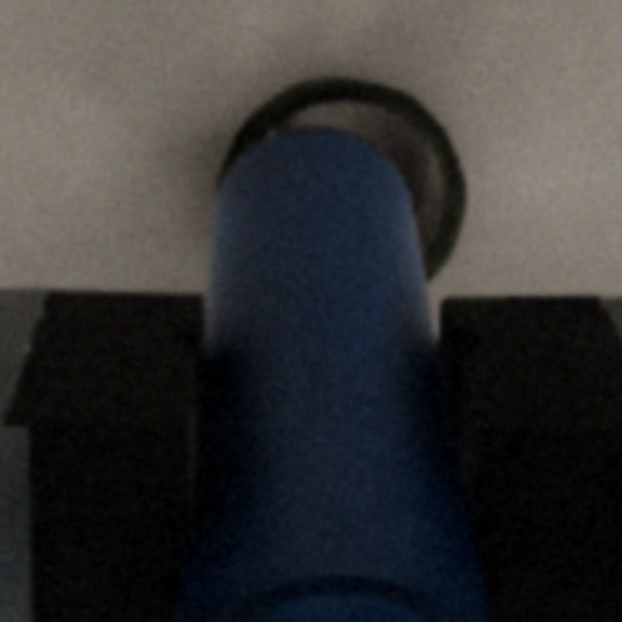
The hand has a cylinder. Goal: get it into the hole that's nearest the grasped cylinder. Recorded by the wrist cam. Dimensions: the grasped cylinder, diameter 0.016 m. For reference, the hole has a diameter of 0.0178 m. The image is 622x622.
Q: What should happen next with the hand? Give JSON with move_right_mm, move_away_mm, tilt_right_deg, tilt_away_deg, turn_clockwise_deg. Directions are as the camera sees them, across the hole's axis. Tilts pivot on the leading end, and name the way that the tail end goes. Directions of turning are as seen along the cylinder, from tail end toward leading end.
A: {"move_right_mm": 2.6, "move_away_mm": 2.5, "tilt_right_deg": 5, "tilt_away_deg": -6, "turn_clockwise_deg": 0}
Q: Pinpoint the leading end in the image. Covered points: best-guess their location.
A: x=312, y=213
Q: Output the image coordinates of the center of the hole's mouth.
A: x=342, y=202
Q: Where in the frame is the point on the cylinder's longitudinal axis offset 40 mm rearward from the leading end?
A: x=331, y=585
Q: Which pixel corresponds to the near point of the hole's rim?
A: x=315, y=104
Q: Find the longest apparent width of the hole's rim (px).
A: 209 px
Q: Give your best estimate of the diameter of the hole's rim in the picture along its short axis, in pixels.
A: 198 px
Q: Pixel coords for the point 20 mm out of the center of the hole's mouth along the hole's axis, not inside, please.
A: x=373, y=305
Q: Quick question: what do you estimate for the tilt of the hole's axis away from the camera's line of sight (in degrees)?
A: 22.0°
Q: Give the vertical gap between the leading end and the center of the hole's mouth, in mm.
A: 6.9 mm
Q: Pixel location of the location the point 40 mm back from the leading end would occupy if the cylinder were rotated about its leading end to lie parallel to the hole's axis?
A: x=382, y=503
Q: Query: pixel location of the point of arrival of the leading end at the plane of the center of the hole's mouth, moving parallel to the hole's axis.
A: x=305, y=183
